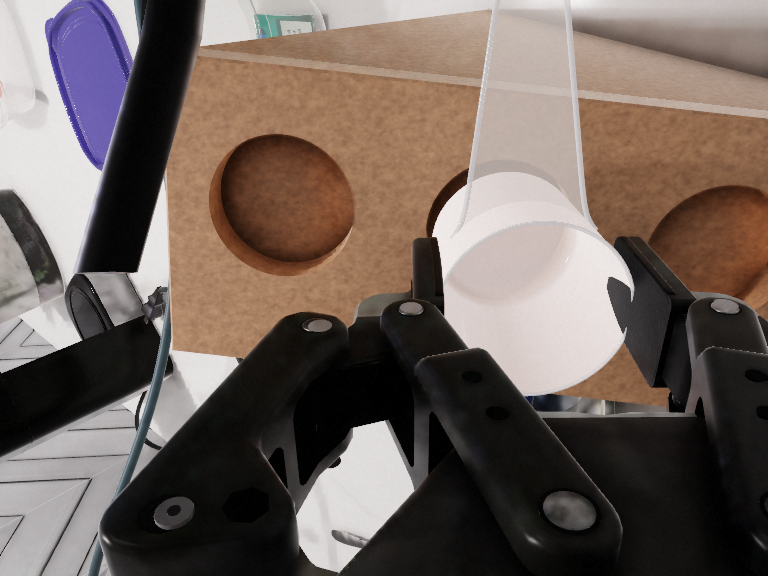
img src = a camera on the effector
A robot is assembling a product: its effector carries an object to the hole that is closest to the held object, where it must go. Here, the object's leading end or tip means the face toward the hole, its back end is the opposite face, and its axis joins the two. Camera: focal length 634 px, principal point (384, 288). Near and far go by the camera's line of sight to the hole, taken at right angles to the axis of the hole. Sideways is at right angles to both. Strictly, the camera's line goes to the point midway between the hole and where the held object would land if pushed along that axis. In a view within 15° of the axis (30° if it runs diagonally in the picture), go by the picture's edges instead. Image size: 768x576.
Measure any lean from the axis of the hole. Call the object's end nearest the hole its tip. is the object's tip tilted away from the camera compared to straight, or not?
no
